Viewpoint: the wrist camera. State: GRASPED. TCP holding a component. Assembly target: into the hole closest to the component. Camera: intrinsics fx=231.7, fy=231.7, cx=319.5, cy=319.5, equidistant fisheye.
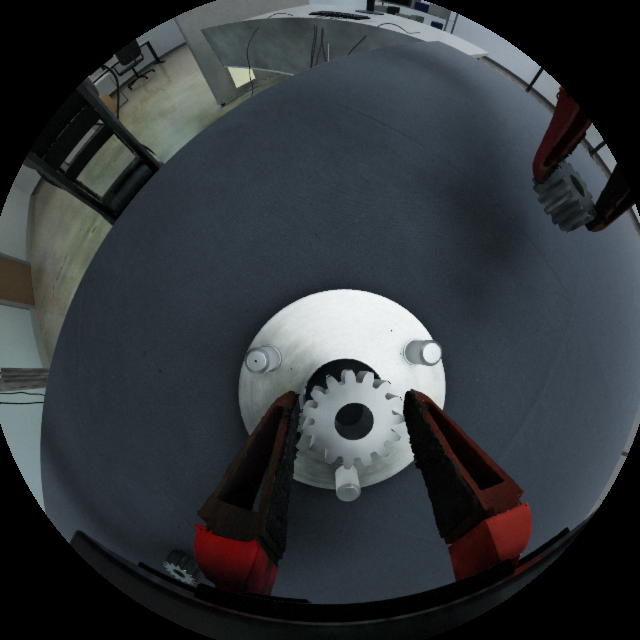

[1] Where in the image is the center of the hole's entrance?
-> [344, 399]
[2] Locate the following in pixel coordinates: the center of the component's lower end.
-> [348, 411]
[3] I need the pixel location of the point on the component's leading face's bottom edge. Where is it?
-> [347, 450]
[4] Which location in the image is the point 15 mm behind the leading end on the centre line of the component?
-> [351, 416]
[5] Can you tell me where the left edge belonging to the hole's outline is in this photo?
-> [303, 399]
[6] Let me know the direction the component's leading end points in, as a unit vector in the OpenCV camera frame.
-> [0.02, 0.22, 0.98]
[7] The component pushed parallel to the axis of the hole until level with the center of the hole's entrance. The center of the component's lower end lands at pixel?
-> [344, 398]
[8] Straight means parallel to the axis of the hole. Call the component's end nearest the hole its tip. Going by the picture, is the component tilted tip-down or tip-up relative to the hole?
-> tip-down
